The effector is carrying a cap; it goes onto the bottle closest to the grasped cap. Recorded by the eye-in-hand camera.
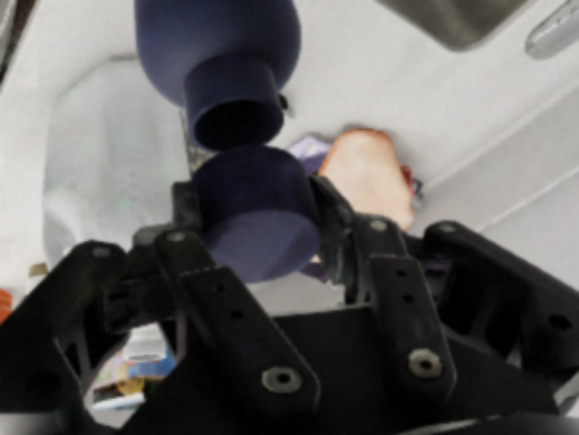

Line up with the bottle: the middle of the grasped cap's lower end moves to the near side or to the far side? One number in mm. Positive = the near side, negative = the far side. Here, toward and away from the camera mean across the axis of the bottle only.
2
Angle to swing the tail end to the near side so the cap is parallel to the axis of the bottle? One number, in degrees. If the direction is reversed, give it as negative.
-12
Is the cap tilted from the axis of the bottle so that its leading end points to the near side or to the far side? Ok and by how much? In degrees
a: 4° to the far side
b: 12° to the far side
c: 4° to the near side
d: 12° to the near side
b
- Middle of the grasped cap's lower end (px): (247, 187)
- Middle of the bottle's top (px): (236, 127)
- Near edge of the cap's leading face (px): (239, 144)
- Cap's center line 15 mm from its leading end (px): (253, 221)
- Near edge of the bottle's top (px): (230, 97)
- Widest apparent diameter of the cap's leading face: 121 px
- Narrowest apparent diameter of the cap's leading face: 79 px
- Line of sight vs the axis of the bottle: 54°
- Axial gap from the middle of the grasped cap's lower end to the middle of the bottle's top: 25 mm
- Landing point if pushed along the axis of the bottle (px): (237, 130)
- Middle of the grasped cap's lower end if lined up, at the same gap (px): (246, 185)
